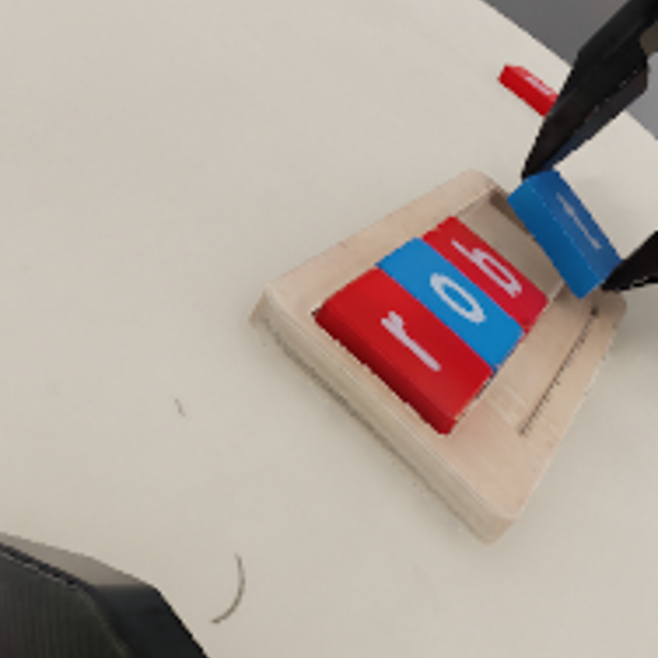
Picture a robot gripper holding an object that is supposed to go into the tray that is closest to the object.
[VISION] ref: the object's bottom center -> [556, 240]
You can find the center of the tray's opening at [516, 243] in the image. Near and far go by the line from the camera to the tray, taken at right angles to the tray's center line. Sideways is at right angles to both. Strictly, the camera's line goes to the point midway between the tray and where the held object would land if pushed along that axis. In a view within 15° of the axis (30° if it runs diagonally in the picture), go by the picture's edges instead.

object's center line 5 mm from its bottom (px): [568, 230]
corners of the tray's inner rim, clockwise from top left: [439, 224], [493, 186], [579, 261], [542, 314]
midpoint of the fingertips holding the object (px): [562, 235]
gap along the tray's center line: 7.8 mm
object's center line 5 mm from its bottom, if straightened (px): [565, 227]
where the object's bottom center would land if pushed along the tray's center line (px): [543, 262]
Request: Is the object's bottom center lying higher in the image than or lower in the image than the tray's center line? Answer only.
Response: lower
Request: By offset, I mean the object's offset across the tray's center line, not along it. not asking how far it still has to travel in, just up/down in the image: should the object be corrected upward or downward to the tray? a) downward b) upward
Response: b
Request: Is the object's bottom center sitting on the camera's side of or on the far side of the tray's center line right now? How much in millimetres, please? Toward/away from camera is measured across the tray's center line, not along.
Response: Hard to tell from this view: somewhere between 2.0 mm to the camera's side and 14.0 mm to the far side. A closer look or another angle would help.
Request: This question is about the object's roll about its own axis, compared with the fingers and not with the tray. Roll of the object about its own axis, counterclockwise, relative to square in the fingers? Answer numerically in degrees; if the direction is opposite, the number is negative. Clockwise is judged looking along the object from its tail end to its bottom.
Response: 4
